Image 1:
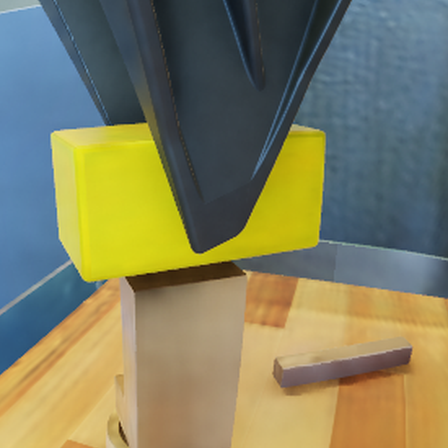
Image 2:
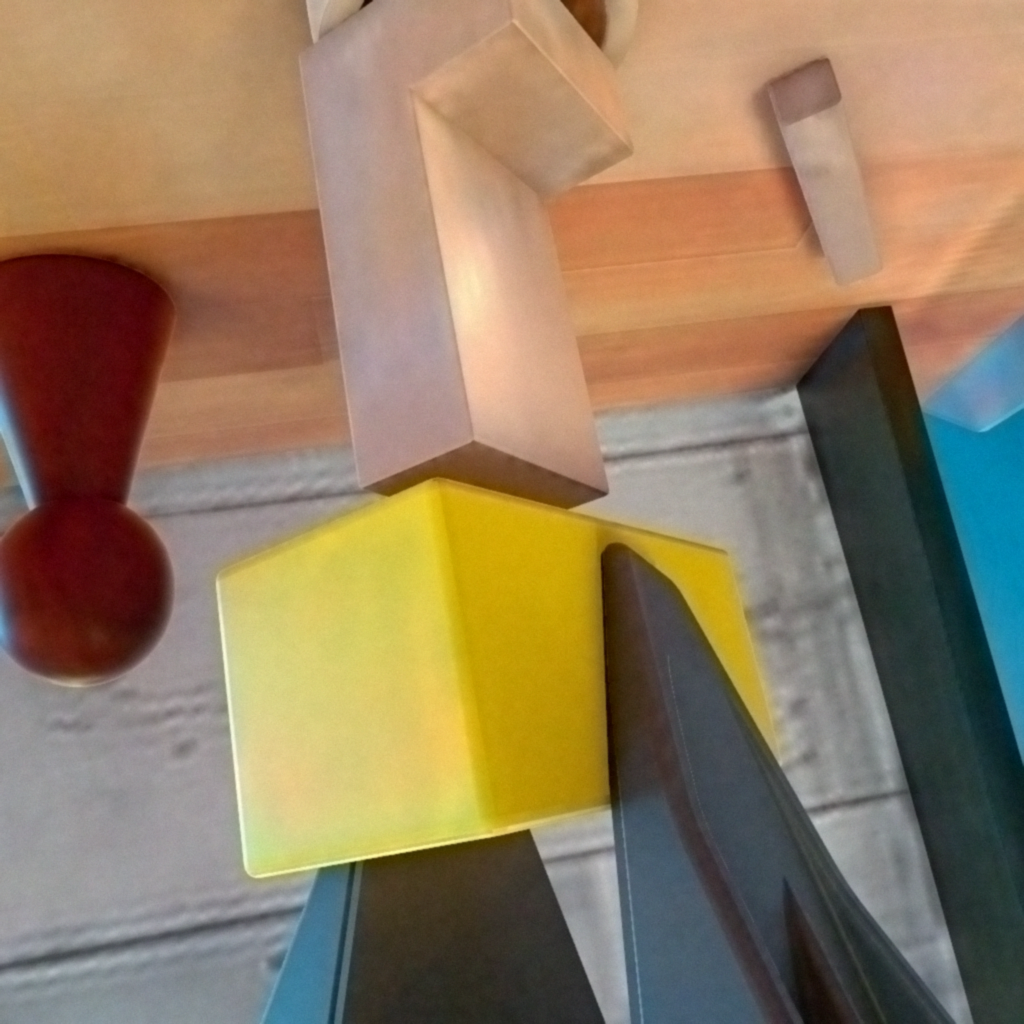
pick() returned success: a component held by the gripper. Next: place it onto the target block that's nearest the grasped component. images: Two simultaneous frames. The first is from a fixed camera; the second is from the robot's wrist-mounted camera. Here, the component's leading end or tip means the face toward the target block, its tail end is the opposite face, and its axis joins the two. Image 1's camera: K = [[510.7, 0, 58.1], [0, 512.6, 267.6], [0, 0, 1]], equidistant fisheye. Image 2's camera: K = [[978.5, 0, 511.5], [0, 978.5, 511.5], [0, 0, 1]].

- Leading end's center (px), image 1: (188, 243)
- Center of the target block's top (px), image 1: (182, 270)
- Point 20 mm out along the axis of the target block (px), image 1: (181, 192)
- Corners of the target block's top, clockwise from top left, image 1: (118, 267), (222, 252), (248, 273), (134, 291)
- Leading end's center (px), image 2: (508, 557)
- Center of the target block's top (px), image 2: (497, 492)
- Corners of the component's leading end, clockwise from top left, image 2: (207, 571), (437, 470), (730, 547), (548, 606)
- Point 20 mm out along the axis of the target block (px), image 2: (529, 667)
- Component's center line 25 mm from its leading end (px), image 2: (551, 784)
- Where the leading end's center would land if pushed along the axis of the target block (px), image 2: (497, 497)
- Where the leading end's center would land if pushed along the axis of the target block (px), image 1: (188, 270)
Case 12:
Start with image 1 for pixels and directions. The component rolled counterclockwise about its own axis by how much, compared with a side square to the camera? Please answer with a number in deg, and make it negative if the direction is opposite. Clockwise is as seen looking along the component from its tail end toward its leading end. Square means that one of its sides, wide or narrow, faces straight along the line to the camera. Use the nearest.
24.2
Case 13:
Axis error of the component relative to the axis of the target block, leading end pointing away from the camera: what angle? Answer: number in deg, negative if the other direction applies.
-0.2
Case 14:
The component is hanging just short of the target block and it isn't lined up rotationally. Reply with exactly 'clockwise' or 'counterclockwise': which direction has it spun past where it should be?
counterclockwise
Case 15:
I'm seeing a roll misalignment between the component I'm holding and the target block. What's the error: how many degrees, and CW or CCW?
2.4° CCW
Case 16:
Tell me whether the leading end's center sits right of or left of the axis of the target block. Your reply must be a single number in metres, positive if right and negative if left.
0.0015
